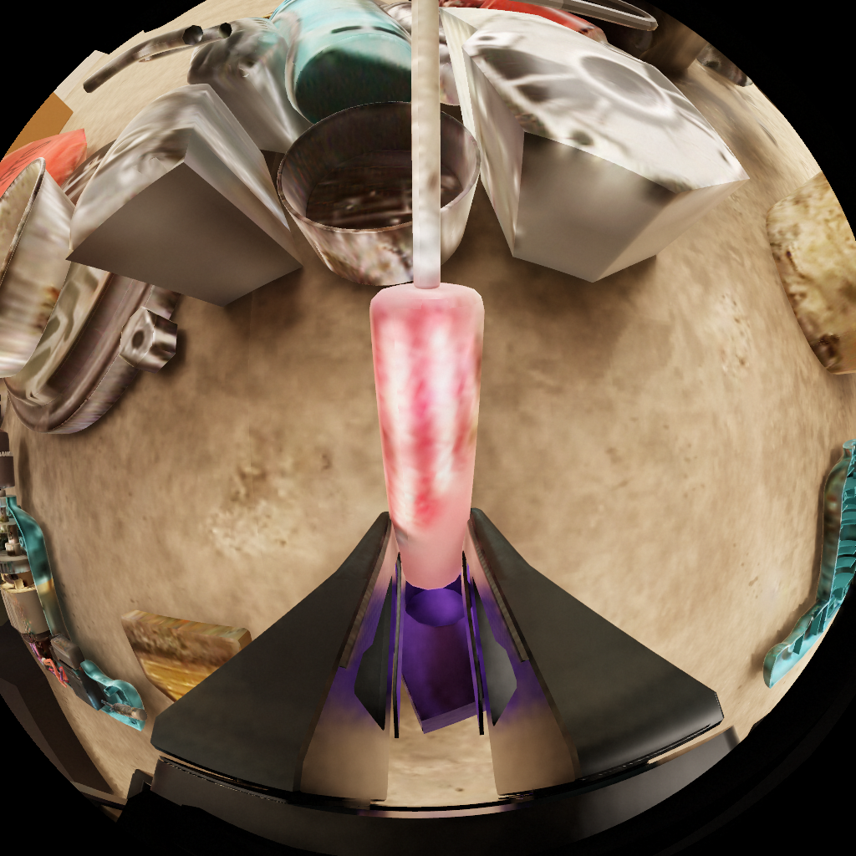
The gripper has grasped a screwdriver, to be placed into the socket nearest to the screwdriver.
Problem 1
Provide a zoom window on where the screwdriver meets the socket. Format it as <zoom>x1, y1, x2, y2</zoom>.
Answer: <zoom>250, 310, 600, 660</zoom>
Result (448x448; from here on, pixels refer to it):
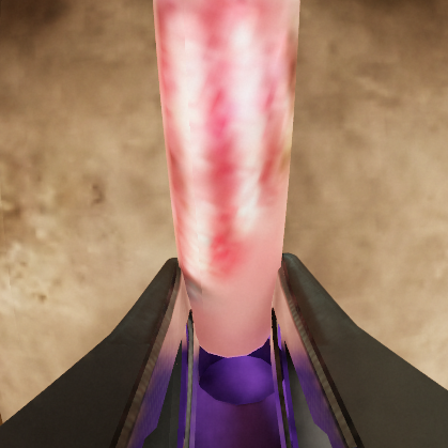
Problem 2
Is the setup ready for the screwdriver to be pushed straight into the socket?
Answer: No. Swing the screwdriver's rear end 4° to the far side, pivoting on its leading end. Move the screwdriver 2 mm right. Then guide it straight in.
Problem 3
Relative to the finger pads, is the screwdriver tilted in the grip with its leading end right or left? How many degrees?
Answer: Left, 2°
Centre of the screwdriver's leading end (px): (230, 326)
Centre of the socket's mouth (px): (240, 365)
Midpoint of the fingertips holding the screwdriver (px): (228, 279)
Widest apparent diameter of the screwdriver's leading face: 80 px
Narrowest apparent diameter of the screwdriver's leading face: 63 px
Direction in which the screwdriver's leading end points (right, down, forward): [0.01, 0.84, 0.54]
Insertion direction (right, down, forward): [0.03, 0.88, 0.47]
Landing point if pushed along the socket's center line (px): (232, 366)
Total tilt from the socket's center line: 5°
